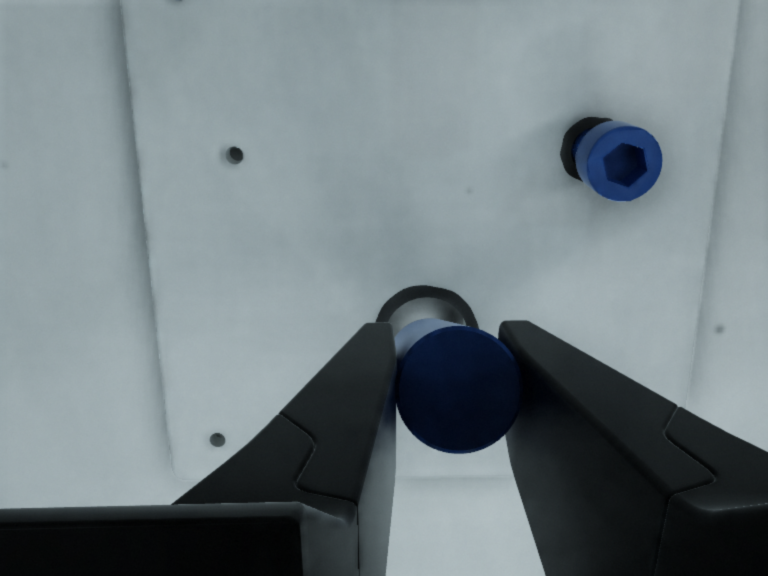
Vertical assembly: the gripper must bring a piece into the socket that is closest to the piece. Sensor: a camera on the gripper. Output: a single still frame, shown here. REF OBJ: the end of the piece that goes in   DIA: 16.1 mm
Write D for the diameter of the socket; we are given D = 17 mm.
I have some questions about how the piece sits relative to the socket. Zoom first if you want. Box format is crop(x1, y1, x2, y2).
crop(180, 106, 650, 576)
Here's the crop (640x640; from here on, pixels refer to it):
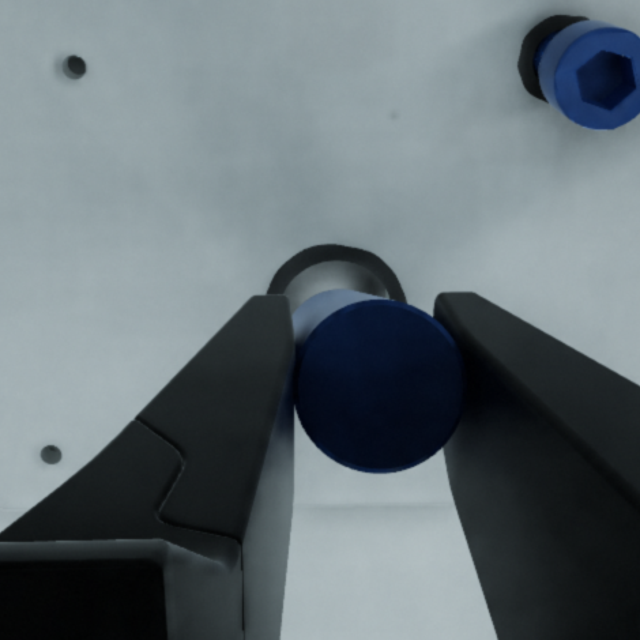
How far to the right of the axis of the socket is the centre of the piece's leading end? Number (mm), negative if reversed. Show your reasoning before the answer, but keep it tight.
Leading end at (340, 346), socket at (335, 314)
Gap along the axis ≈ 12.1 mm
Pushed straight in, it lands at (334, 313)
Its miss has a component of 0.9 px to the left
Scale that way ≈ 6.61 px/mm
Offset = 0.9 / 6.61 = 0.1 mm
Answer: -0.1
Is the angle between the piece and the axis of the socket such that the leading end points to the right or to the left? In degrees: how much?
Left, 4 degrees
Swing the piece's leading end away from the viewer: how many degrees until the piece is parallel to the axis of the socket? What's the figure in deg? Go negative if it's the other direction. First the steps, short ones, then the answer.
Leading end at (340, 346)
50 mm back along its center line: (380, 384)
If it were straight, that would be at (377, 562)
The difference has a component of 157.6 px toward the viewer
At about 9.47 px/mm, that's 157.6 / 9.47 = 16.6 mm
Its tail end leans asin(16.6 / 50) = 19° that way, so its leading end points away from the viewer
Answer: -19
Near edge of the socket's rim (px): (326, 261)
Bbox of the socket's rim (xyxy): [279, 260, 392, 365]
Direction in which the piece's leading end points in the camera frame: [-0.01, 0.03, 1.00]
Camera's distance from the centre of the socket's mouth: 15.6 cm
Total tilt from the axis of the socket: 20 degrees
